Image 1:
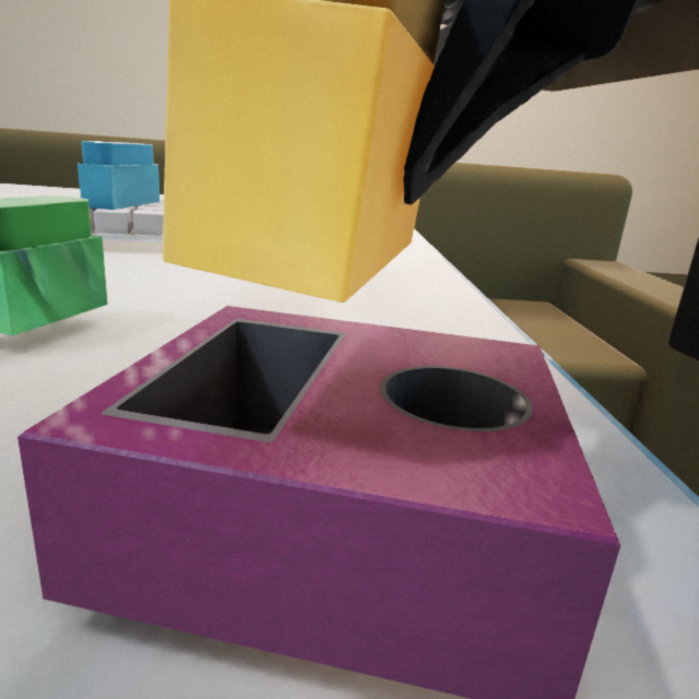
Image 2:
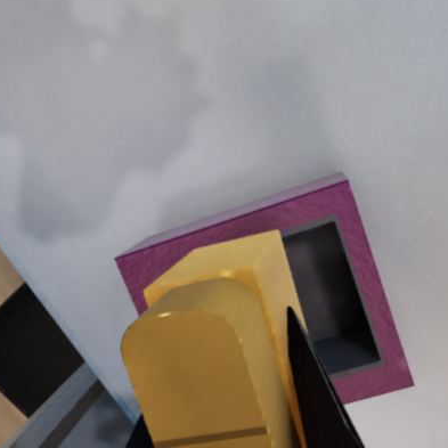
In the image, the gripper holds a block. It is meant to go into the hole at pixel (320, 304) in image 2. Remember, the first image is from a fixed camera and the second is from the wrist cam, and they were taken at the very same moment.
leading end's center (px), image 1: [314, 250]
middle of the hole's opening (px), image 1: [249, 364]
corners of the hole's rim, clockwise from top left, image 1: [114, 409], [237, 321], [340, 335], [269, 434]
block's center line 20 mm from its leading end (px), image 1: [327, 147]
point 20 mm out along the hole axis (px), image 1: [250, 287]
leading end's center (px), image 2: [260, 323]
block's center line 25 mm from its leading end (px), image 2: [243, 361]
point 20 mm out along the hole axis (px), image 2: [321, 324]
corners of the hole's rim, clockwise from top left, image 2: [257, 245], [334, 220], [381, 360], [307, 380]
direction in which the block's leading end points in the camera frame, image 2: [0.15, -0.21, 0.97]
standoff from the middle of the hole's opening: 32.7 mm
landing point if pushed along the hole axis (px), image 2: [269, 290]
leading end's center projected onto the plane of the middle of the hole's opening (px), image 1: [307, 395]
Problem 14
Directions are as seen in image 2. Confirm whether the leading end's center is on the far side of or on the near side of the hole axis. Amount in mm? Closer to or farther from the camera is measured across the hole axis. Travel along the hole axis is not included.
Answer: 3.8 mm to the near side
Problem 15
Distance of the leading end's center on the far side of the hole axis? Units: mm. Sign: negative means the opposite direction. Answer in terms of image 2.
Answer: -3.8
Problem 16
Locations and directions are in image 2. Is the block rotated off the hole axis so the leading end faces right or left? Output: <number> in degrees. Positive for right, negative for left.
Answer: 5
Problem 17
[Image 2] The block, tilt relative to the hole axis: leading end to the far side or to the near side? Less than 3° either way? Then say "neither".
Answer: neither
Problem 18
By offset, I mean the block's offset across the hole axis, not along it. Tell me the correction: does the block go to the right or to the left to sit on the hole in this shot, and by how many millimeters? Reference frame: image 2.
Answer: To the right, 22.1 millimeters
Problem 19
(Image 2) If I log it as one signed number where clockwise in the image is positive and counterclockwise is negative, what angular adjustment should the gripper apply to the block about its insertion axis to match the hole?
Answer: -4°
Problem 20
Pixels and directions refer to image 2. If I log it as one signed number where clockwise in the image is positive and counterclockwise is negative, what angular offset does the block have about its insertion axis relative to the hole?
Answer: 4°
